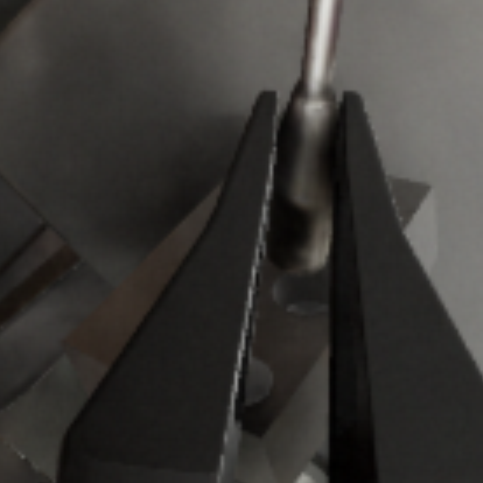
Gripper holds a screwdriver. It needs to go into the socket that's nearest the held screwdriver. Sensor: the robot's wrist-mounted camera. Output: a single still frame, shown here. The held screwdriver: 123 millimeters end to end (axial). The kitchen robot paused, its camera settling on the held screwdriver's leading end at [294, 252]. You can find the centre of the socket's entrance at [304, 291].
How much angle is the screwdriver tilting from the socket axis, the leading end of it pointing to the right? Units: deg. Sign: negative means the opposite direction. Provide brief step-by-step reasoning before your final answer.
Leading end at [294, 252]
50 mm back along its center line: [317, 79]
If it were straight, that would be at [258, 61]
The difference has a component of 54.1 px to the right
At about 5.42 px/mm, that's 54.1 / 5.42 = 10.0 mm
Its back end leans asin(10.0 / 50) = 12° that way, so its leading end points to the left
Answer: -12
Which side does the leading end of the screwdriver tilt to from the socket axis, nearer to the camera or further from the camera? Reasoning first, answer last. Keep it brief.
If it were straight, the screwdriver would be seen about 47° from end-on
It's seen about 39° from end-on
Its back end leans 47 - 39 = 8° nearer to the camera, so its leading end points further from the camera
Answer: further
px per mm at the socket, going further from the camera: 3.1
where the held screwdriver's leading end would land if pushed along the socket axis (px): [299, 280]
